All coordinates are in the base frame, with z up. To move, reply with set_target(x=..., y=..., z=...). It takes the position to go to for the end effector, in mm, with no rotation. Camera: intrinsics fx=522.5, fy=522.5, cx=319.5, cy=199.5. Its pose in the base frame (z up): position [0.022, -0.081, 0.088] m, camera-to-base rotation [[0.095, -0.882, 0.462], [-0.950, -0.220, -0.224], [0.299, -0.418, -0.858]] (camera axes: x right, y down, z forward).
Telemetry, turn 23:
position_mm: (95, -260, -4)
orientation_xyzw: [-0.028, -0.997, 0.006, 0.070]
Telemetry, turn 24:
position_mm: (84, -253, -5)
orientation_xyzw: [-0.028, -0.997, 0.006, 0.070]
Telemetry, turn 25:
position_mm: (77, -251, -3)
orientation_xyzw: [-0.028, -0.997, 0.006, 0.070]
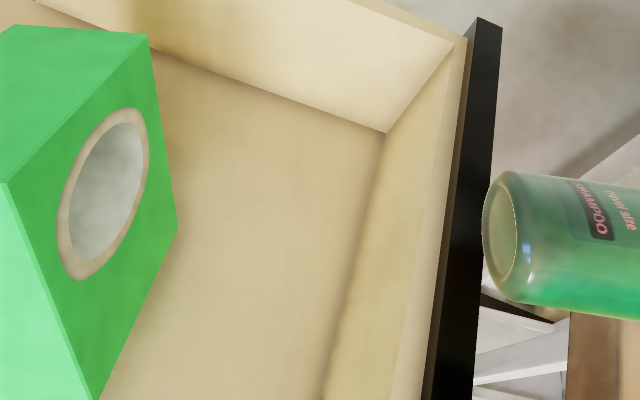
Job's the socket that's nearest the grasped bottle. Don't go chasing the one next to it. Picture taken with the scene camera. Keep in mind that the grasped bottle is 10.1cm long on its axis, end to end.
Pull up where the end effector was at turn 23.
(95, -260, -4)

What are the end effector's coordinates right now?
(77, -251, -3)

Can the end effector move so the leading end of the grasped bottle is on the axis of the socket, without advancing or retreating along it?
set_target(x=78, y=-250, z=-1)
